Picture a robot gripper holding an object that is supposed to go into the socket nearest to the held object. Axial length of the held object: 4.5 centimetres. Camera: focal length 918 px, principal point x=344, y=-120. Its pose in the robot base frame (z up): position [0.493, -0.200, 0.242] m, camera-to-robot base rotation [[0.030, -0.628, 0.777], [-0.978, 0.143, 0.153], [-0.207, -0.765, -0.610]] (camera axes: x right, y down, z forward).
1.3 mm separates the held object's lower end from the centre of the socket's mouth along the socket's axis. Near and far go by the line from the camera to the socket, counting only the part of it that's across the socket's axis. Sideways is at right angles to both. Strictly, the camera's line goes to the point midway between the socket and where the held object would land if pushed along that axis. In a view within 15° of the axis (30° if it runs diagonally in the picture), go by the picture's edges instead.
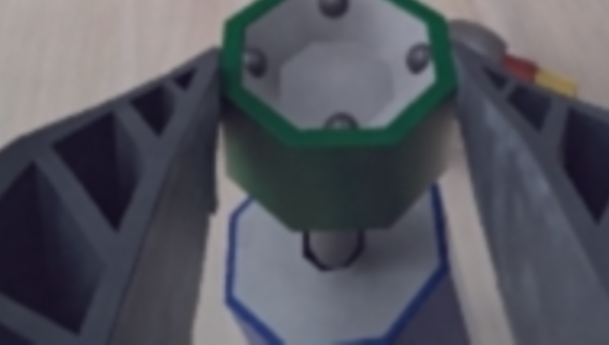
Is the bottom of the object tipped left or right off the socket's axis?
Left

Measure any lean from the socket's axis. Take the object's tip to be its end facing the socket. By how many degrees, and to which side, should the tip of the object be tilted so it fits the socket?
13° to the right

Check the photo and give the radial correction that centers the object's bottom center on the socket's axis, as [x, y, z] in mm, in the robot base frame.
[2.9, 0.2, 0.0]

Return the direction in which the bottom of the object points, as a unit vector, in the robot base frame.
[-0.06, 0.22, -0.97]

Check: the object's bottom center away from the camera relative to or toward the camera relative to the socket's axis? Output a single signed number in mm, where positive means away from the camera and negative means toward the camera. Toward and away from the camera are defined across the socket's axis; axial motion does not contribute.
-2.7

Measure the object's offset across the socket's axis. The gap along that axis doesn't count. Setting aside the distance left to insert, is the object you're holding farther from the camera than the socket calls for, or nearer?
Nearer

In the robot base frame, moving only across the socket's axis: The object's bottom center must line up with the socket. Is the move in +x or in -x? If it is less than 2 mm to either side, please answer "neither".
+x

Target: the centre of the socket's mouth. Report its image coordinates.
x=334, y=239

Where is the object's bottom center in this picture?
x=333, y=252

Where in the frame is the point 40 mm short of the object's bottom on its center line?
x=337, y=77

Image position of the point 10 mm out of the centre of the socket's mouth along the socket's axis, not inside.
x=320, y=205

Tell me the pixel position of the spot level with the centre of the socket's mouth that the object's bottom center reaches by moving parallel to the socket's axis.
x=334, y=256

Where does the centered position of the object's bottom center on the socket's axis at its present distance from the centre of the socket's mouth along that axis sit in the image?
x=332, y=235
